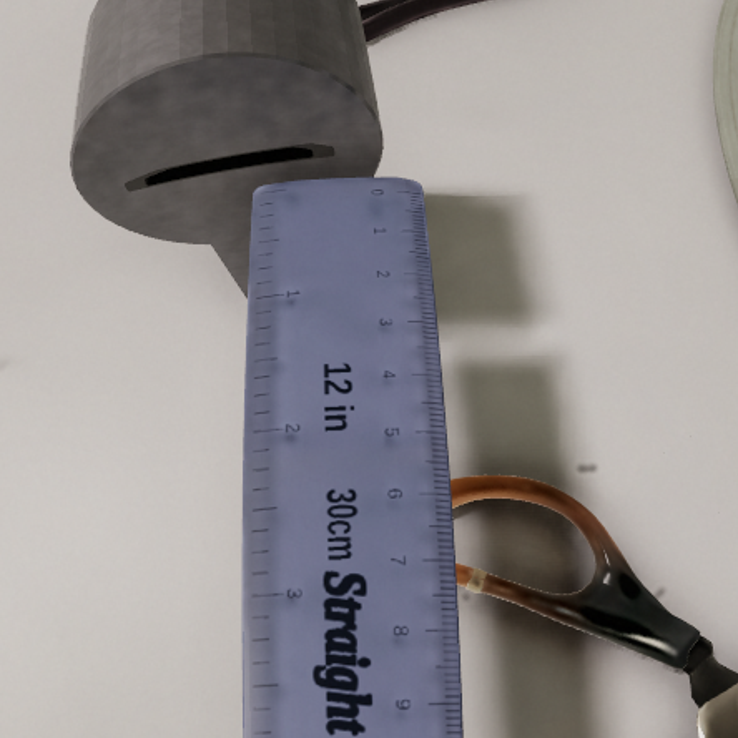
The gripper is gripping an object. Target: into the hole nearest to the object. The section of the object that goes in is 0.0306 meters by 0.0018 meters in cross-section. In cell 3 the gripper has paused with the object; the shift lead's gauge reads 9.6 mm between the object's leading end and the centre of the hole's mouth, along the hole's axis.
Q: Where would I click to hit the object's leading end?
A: (337, 180)

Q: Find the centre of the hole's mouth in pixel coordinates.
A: (226, 163)

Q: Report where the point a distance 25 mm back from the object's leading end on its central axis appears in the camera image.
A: (340, 278)

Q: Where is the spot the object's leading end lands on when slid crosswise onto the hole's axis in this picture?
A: (228, 199)

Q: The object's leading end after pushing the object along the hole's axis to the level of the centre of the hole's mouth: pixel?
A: (332, 144)

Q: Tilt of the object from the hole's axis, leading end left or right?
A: right

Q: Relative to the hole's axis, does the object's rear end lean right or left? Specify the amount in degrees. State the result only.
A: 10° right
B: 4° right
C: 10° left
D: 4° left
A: D

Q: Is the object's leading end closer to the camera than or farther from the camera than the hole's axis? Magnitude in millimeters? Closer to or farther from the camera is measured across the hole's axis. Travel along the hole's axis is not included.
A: 3 mm closer

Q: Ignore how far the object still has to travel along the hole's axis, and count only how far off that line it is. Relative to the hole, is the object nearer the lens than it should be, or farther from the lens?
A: Nearer

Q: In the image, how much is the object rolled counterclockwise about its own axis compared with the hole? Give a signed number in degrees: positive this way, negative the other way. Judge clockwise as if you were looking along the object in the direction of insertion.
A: -2

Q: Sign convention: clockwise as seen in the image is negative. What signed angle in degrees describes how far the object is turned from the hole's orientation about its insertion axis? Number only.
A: -2

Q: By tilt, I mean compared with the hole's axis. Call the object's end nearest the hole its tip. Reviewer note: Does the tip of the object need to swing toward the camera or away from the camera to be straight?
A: The tip needs to swing 6° toward the camera.

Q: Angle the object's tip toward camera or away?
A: toward
